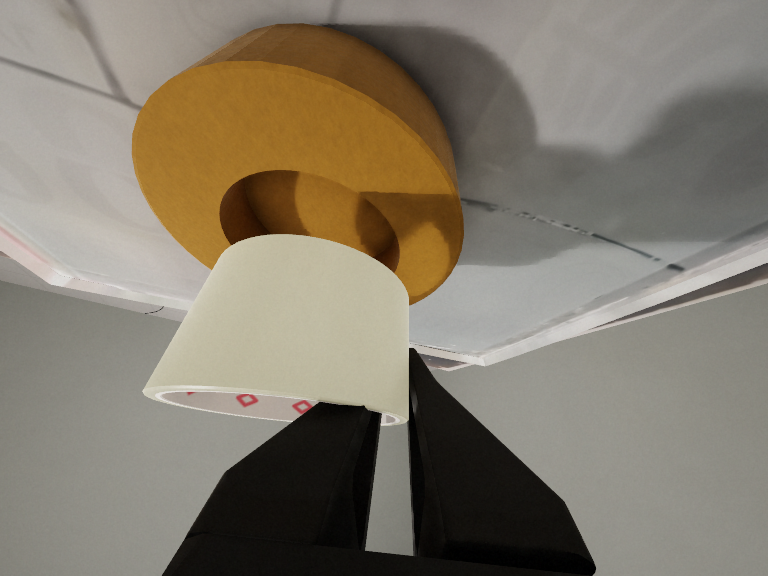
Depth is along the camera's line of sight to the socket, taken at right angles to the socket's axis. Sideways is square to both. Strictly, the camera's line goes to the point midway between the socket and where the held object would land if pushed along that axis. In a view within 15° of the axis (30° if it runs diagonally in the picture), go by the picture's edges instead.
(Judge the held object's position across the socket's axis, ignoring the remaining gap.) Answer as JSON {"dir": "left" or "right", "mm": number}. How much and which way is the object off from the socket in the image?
{"dir": "right", "mm": 8.1}

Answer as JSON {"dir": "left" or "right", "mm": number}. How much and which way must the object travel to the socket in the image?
{"dir": "left", "mm": 8.1}

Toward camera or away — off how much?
3.1 mm away from the camera.

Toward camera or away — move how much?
3.1 mm toward the camera.

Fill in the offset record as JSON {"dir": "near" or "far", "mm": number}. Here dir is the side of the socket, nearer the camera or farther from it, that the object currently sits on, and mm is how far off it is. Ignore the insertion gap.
{"dir": "far", "mm": 3.1}
